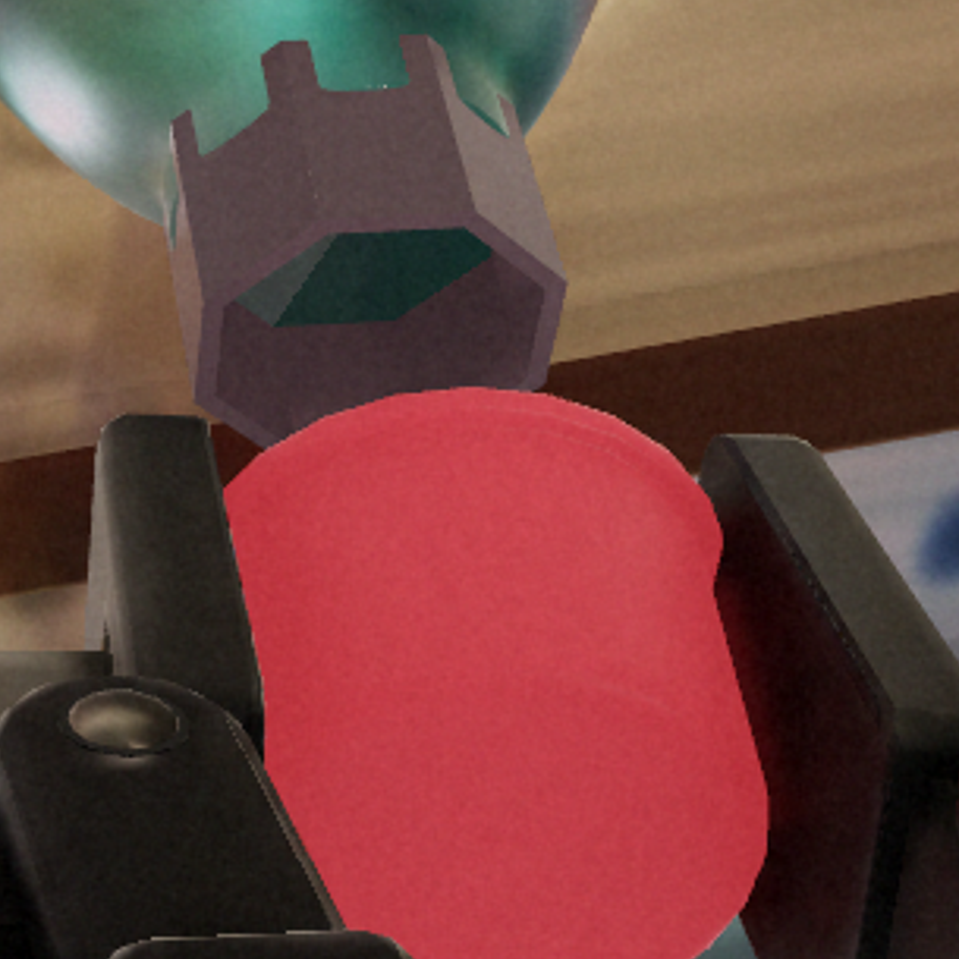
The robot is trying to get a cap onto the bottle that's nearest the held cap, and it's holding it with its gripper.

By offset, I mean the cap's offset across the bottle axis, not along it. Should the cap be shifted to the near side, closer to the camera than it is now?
No
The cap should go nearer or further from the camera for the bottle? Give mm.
Further, 3.9 mm.
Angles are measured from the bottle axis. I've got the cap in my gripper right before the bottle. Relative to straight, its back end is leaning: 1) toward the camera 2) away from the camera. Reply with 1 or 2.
1
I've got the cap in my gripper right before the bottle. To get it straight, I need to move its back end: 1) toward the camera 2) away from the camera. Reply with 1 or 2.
2
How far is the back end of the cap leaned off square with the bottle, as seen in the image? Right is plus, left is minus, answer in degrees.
-3°
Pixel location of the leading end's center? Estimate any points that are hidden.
(448, 595)
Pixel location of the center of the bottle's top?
(376, 345)
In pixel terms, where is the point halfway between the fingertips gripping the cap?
(440, 565)
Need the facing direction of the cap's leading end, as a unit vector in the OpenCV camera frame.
[0.01, -0.60, 0.80]
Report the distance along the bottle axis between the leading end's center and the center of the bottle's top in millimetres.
24.0 mm
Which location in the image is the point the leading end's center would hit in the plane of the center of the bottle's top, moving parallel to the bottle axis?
(374, 305)
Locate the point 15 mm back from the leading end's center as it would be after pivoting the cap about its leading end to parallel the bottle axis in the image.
(502, 807)
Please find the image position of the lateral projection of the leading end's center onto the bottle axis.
(449, 633)
